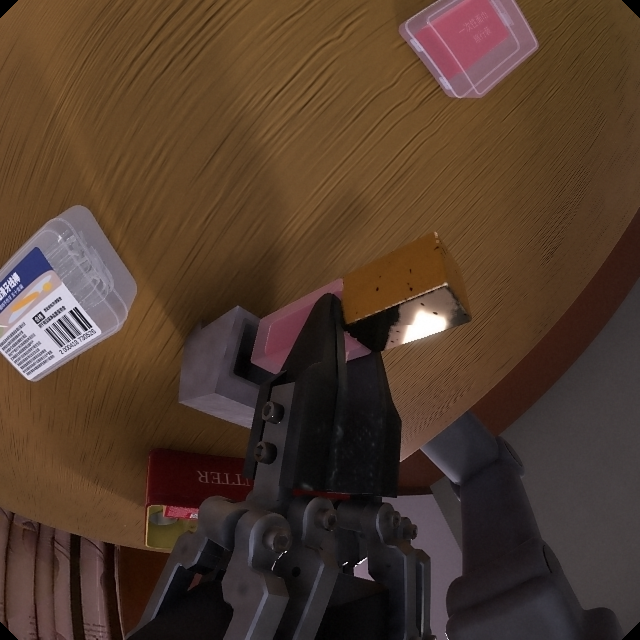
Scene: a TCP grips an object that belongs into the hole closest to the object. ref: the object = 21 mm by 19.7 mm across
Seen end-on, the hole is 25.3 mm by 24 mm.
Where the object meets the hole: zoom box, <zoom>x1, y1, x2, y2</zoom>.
<zoom>160, 290, 430, 560</zoom>
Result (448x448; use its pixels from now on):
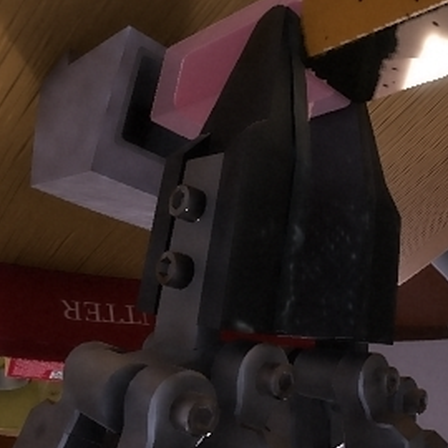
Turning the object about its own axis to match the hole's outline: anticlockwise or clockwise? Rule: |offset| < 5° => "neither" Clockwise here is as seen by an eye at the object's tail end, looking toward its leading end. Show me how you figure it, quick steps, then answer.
Across its leading end, its midline runs from (179, 135) to (193, 64)
Matched to the hole, that would run from (179, 135) to (193, 64)
So it's rolled about 0°
Answer: neither
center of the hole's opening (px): (167, 112)
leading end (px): (186, 99)
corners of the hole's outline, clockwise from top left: (143, 53), (208, 90), (193, 170), (120, 138)
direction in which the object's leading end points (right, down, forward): [-0.73, 0.32, 0.61]
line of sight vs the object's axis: 42°
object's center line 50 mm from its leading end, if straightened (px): (345, 37)
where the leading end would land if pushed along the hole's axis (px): (165, 107)
